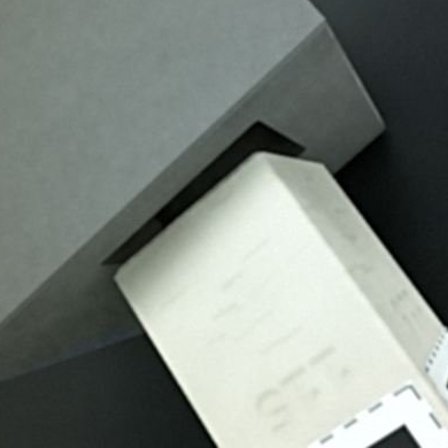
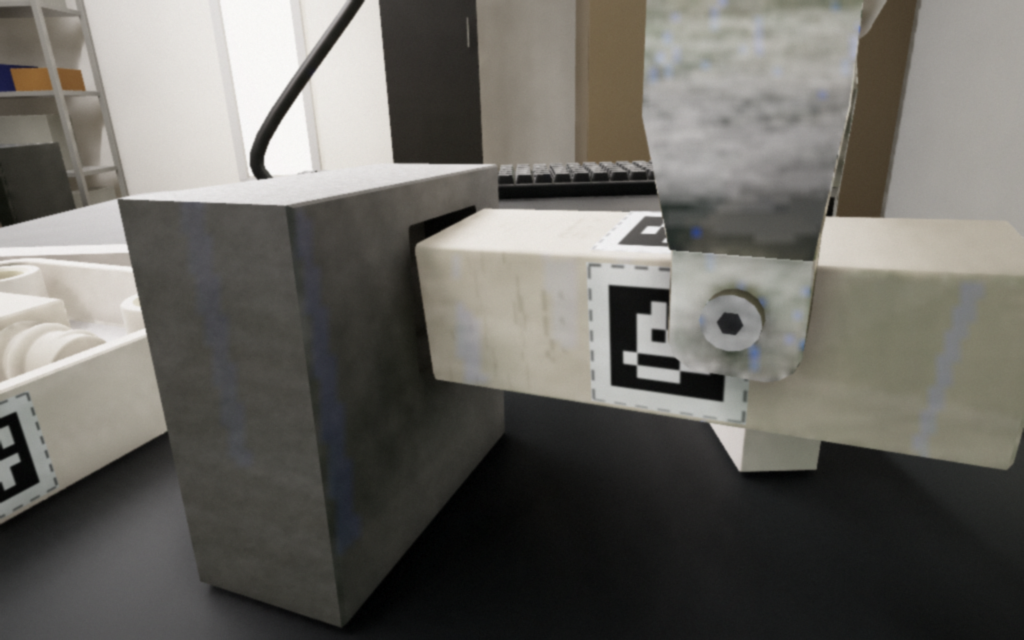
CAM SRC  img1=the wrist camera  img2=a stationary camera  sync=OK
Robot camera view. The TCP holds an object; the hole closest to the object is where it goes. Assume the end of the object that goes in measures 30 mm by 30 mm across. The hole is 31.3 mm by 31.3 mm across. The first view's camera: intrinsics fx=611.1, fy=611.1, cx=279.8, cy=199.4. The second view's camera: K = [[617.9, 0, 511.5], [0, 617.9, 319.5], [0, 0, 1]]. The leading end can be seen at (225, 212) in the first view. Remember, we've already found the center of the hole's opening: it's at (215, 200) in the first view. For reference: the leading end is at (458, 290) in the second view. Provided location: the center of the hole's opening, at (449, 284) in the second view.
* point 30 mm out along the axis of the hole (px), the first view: (332, 347)
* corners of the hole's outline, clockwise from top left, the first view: (97, 266), (257, 118), (307, 148), (186, 257)
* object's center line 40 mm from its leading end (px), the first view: (371, 424)
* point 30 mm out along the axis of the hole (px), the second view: (578, 295)
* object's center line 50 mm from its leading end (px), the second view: (687, 309)
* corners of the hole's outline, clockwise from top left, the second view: (408, 226), (475, 204), (480, 328), (419, 374)
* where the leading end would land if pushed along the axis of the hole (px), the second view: (448, 289)
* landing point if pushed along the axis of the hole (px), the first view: (216, 201)
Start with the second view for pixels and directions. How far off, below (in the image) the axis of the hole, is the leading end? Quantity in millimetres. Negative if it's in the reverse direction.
1
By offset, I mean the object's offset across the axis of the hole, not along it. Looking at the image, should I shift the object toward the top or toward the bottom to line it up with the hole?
Shift it toward the top of the image.
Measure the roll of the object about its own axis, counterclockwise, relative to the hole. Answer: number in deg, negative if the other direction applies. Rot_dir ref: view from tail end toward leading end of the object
5.9
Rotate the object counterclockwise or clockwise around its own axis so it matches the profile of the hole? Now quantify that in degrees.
clockwise, 5.9°
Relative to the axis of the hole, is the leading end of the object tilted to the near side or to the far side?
far side
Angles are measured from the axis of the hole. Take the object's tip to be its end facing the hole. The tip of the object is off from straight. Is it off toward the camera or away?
away
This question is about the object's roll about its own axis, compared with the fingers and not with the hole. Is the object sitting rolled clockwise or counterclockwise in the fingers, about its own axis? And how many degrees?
counterclockwise, 5.7°
